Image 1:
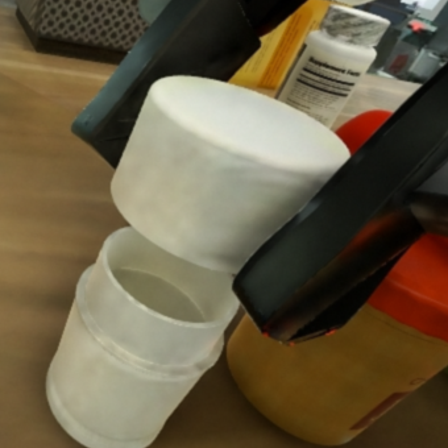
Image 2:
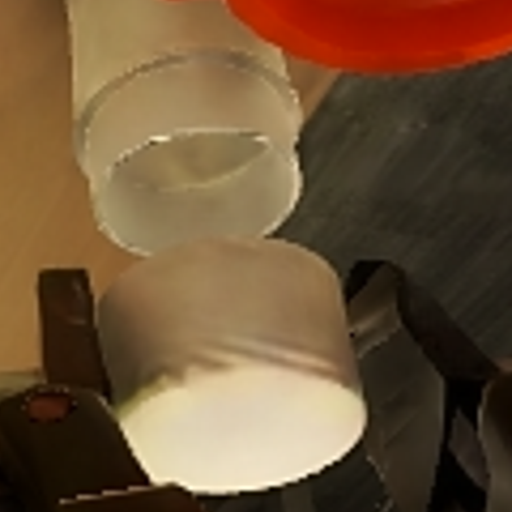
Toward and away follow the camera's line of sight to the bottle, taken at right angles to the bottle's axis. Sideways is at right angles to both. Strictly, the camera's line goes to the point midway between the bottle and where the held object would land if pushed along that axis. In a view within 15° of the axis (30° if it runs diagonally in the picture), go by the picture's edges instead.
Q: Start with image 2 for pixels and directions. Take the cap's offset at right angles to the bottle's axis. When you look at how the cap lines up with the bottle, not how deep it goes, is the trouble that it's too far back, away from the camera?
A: Yes

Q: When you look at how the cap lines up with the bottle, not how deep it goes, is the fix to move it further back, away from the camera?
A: No

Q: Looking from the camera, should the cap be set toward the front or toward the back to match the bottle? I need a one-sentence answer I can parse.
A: It should be set toward the front.
